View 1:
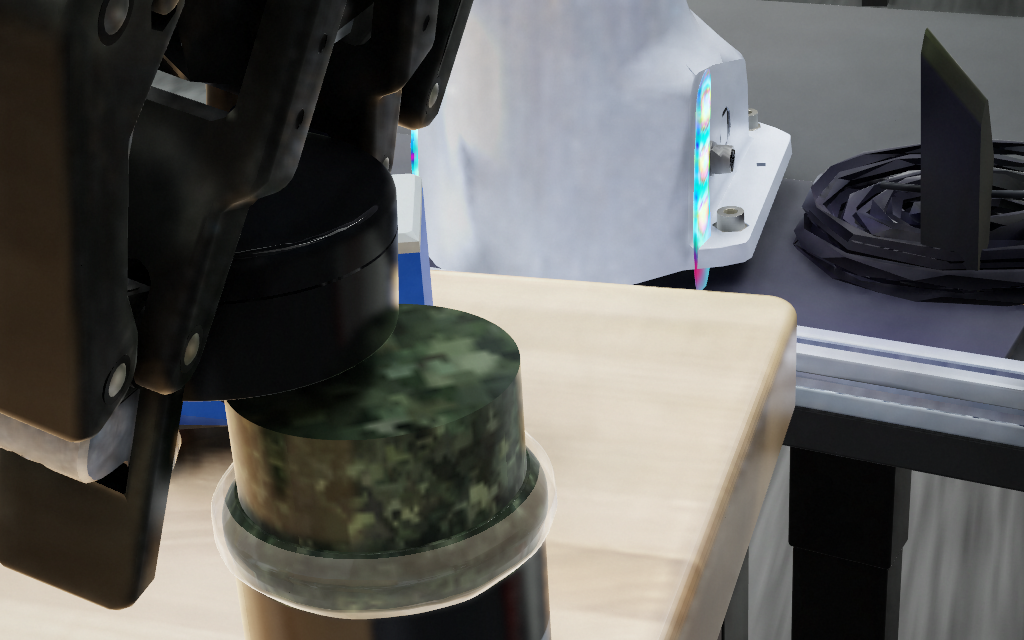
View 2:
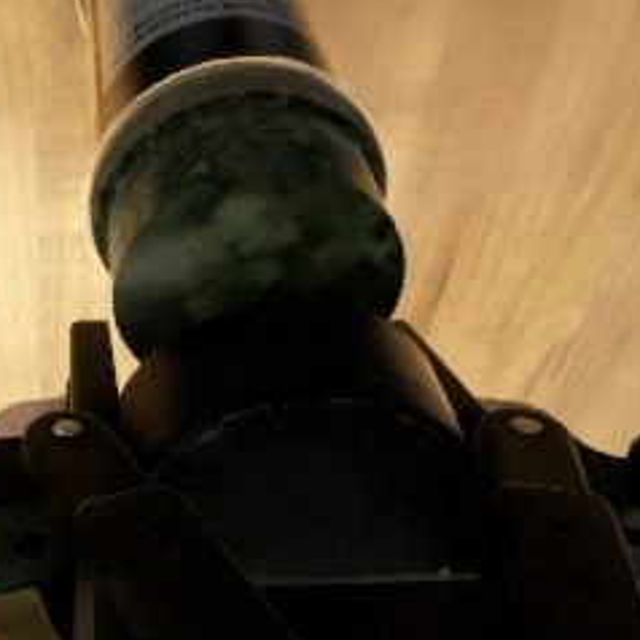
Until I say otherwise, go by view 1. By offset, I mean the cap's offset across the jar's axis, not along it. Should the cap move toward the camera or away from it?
toward

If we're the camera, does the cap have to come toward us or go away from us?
toward us

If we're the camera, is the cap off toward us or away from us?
away from us

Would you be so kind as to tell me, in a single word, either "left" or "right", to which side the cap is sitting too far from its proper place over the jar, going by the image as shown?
left

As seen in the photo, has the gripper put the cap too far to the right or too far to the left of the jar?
It has put it too far to the left.

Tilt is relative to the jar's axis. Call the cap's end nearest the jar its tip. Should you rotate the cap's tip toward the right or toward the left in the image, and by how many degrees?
Toward the right, 4°

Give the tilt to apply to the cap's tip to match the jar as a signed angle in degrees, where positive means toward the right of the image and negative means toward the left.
+4°

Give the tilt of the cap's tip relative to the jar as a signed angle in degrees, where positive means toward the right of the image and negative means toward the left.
-4°
